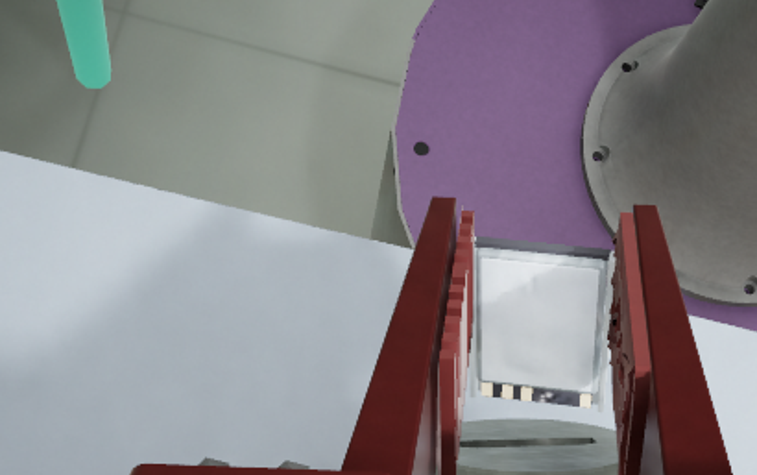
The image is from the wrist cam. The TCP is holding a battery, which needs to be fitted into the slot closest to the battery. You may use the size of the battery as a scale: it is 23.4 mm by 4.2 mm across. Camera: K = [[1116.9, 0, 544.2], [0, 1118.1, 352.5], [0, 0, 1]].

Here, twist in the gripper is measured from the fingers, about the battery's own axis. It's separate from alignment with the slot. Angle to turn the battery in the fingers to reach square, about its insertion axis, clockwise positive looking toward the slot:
-8°

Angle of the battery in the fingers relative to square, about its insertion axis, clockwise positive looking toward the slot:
+8°

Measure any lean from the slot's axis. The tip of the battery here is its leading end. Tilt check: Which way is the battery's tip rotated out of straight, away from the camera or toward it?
The tip is rotated 27° away from the camera.

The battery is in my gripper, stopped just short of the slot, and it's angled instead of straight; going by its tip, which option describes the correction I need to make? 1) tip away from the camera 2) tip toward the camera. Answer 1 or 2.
2

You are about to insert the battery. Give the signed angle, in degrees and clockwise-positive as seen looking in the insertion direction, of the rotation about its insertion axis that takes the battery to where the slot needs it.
-21°

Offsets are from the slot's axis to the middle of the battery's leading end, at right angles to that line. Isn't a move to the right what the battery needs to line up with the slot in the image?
No
